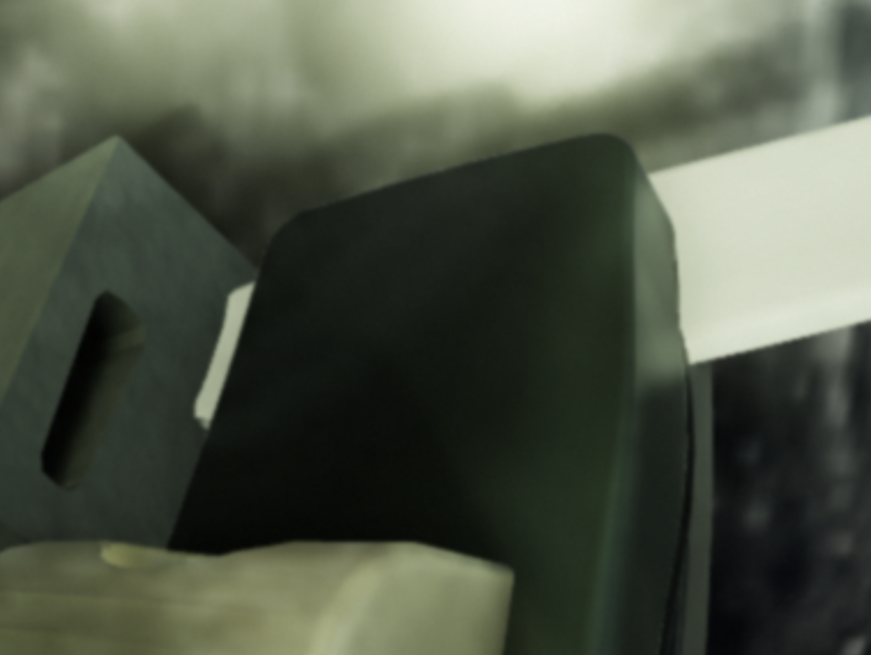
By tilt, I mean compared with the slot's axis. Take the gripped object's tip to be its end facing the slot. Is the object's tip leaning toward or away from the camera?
It's leaning toward the camera.

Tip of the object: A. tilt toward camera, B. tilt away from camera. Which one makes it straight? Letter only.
B

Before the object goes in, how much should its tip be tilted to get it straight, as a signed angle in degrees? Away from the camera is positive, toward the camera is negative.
+3°

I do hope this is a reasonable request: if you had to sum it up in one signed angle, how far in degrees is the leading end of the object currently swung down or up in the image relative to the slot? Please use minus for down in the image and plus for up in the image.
+7°

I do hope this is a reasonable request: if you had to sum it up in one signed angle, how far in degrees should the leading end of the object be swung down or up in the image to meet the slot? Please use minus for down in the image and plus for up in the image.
-7°

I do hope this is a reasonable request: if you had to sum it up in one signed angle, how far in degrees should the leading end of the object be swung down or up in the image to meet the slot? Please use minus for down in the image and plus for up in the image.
-7°

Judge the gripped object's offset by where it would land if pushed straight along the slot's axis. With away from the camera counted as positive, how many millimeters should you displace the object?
-6.2 mm

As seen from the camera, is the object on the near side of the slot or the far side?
far

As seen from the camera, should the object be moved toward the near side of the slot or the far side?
near
